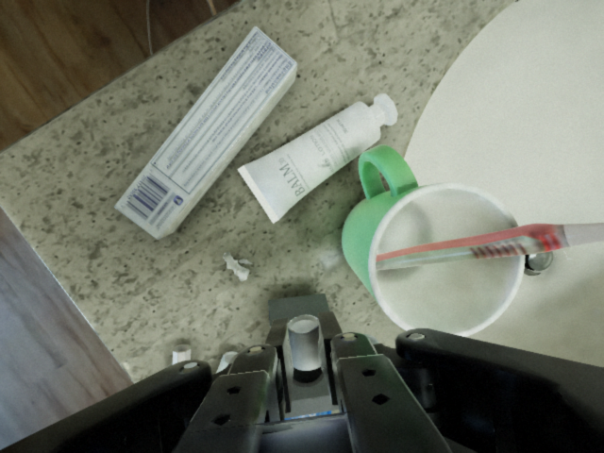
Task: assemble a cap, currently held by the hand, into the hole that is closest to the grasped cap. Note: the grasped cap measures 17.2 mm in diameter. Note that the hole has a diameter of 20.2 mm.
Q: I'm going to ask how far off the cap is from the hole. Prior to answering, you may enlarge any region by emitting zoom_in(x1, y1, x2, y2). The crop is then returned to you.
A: zoom_in(180, 233, 400, 453)
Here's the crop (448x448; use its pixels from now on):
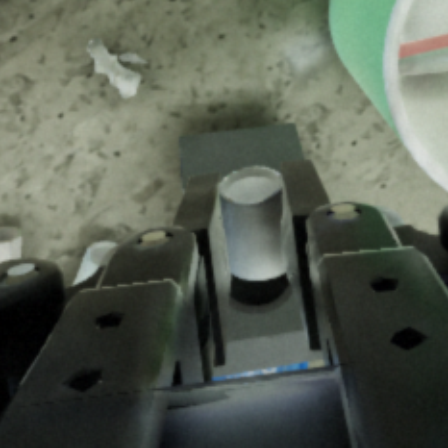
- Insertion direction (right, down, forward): [0.00, 0.78, 0.62]
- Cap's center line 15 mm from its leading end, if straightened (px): (263, 218)
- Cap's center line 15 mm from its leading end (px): (252, 194)
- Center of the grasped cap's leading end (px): (262, 254)
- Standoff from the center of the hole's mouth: 33.2 mm

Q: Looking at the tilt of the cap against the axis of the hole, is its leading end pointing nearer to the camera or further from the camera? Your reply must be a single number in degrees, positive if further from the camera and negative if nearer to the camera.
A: -25.3

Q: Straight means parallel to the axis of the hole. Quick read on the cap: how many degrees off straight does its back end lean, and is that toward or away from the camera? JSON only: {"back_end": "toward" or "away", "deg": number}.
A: {"back_end": "away", "deg": 25.3}
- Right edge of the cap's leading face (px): (300, 250)
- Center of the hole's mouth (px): (254, 267)

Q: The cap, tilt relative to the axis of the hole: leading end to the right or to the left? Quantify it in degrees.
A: Right, 9.1 degrees
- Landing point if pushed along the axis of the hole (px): (259, 317)

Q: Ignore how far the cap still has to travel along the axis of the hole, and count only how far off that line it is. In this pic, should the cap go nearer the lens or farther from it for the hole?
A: Farther
